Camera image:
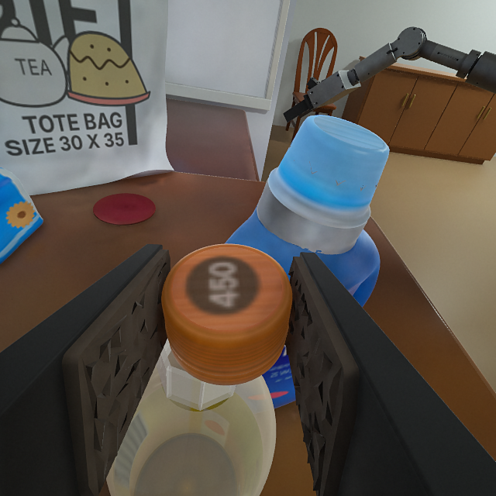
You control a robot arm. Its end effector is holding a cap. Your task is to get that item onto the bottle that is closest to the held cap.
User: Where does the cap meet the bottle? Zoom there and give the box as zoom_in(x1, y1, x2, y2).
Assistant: zoom_in(100, 256, 340, 496)
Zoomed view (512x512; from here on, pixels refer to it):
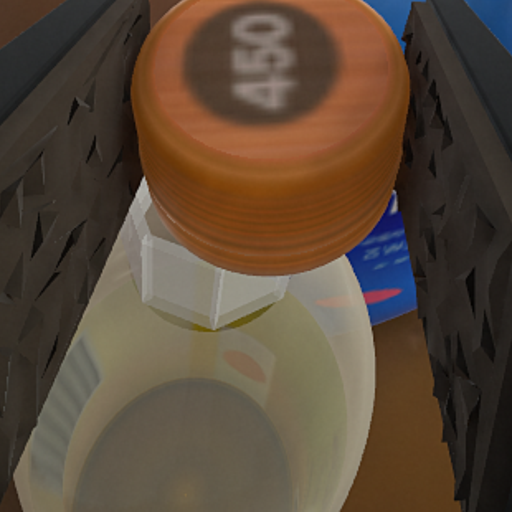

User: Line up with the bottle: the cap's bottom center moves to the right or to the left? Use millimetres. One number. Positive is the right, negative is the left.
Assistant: -6.2

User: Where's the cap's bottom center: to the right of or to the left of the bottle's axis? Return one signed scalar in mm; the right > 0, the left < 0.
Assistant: 6.2

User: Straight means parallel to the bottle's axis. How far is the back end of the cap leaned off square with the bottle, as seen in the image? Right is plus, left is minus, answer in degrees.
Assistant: -6°

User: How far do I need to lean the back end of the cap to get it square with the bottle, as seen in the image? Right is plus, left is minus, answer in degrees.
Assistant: 6°

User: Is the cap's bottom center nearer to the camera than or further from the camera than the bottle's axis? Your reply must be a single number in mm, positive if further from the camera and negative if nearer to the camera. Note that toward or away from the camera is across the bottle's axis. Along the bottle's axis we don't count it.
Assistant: 0.6

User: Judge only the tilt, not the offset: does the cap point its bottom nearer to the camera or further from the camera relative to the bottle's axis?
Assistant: Further

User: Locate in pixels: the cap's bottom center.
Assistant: x=273, y=154

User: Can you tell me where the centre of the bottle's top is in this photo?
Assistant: x=221, y=175

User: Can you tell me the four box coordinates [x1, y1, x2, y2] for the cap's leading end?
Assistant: [147, 61, 395, 278]

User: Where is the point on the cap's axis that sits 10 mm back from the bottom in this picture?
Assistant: x=272, y=107

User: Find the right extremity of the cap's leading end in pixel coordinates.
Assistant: x=395, y=163

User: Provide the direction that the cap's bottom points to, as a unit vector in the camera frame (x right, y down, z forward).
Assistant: [-0.04, 0.74, 0.67]

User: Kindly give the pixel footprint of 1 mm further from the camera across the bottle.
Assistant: 6.5

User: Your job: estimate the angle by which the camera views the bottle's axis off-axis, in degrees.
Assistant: 35°

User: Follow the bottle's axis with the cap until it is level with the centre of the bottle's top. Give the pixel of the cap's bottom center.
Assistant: x=268, y=177
